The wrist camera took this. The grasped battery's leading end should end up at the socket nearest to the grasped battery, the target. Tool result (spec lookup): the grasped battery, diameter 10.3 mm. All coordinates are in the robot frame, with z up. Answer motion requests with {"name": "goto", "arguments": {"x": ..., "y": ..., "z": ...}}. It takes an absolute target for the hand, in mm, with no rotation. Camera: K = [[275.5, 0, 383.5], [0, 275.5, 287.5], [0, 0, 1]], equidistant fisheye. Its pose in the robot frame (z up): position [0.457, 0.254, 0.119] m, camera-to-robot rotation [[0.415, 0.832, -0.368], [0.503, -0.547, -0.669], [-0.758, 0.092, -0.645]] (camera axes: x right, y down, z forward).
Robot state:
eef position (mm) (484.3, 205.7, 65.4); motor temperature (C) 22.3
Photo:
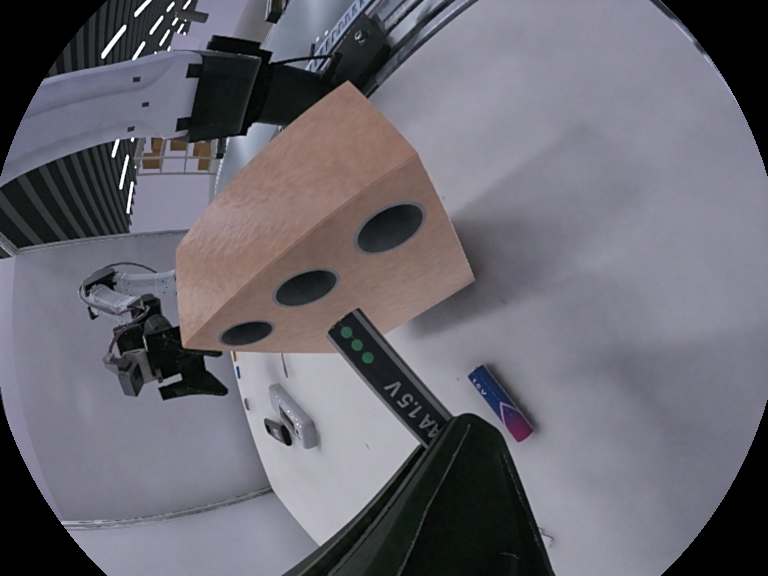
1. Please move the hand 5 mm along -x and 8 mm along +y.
{"name": "goto", "arguments": {"x": 479.3, "y": 213.7, "z": 65.4}}
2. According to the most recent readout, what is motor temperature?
22.3 C
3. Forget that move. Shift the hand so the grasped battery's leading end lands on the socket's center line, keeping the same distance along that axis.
{"name": "goto", "arguments": {"x": 484.3, "y": 202.0, "z": 69.2}}
